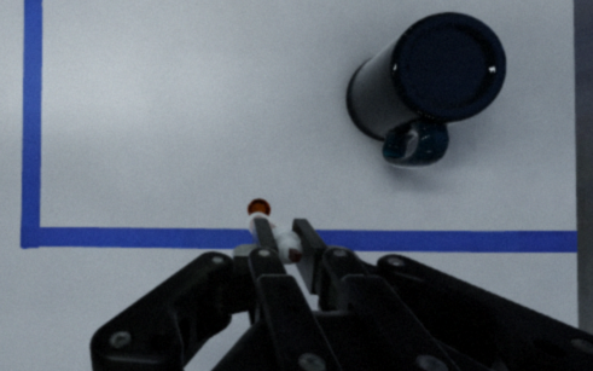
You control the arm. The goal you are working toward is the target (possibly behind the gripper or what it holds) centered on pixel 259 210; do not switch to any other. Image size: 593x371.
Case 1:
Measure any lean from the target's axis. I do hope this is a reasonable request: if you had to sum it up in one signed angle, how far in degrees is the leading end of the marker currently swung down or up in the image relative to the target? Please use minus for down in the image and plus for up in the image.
+2°
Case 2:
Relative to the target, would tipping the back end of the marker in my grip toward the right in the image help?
No
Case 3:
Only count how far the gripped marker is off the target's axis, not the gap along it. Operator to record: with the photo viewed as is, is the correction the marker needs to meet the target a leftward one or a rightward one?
Rightward
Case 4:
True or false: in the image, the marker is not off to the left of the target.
False
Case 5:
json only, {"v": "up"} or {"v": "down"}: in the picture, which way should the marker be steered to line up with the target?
{"v": "up"}
